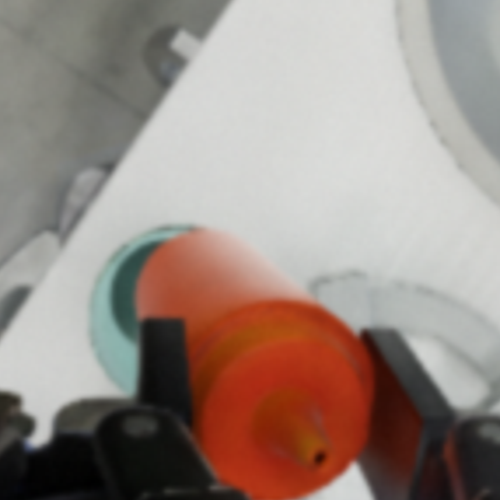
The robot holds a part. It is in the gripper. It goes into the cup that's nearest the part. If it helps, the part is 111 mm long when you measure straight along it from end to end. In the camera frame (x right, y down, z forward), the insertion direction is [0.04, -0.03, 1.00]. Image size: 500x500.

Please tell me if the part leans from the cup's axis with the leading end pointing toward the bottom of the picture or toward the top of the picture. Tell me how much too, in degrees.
7 deg up
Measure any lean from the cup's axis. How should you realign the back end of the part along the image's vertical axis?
Tilt it up
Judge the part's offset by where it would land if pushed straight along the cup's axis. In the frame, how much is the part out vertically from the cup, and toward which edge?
5.9 mm, toward the top edge
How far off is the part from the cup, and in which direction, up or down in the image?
5.9 mm up
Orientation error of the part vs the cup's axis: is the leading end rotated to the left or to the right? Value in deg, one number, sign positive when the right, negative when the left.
-3
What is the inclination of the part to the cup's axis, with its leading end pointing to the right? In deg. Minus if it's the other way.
-3
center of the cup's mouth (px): (182, 319)
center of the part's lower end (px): (204, 297)
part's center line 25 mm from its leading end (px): (220, 321)
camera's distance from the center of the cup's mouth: 24.7 cm
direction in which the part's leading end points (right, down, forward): [-0.02, -0.16, 0.99]
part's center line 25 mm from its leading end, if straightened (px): (214, 307)
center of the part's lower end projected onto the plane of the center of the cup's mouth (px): (203, 295)
